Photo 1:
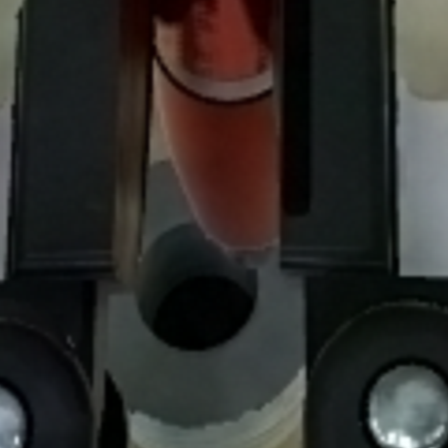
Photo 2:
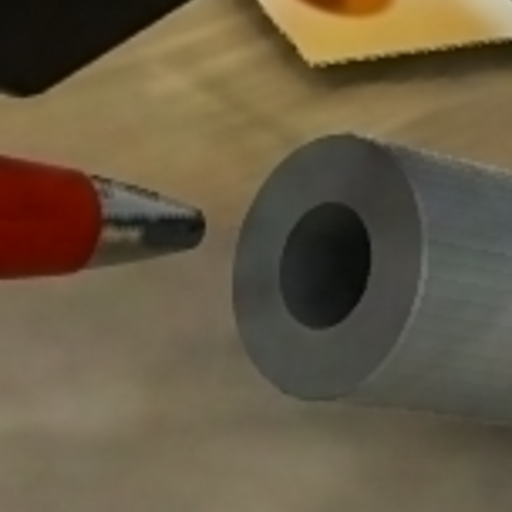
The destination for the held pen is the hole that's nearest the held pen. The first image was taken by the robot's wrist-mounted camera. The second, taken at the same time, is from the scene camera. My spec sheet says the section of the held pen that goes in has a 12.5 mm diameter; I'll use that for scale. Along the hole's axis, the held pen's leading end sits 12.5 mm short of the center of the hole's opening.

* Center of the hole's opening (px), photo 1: (196, 285)
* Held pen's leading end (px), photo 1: (252, 249)
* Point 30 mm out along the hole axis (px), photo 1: (182, 220)
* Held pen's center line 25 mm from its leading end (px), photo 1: (243, 157)
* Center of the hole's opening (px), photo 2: (324, 265)
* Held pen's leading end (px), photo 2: (195, 227)
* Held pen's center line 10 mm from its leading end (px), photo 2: (113, 223)
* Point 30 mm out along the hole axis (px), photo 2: (91, 222)
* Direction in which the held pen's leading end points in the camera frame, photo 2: [0.60, 0.06, 0.80]
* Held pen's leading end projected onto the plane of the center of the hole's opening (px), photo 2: (287, 244)
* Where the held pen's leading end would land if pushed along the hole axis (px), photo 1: (254, 274)
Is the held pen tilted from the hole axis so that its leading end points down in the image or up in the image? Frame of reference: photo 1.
Down
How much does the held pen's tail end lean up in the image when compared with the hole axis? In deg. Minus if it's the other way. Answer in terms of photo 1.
6
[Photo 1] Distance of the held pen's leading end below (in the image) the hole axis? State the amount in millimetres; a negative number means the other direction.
-1.1
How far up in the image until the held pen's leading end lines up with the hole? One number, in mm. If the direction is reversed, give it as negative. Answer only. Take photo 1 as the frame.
-1.1
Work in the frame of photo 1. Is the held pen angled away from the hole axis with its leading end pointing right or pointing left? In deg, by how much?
Right, 1 deg
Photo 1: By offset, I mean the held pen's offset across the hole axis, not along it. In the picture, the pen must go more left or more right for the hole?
More left
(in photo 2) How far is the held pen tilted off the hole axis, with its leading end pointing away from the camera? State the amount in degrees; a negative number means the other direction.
-2
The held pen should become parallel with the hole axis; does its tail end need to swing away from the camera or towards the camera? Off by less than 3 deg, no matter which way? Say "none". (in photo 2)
none
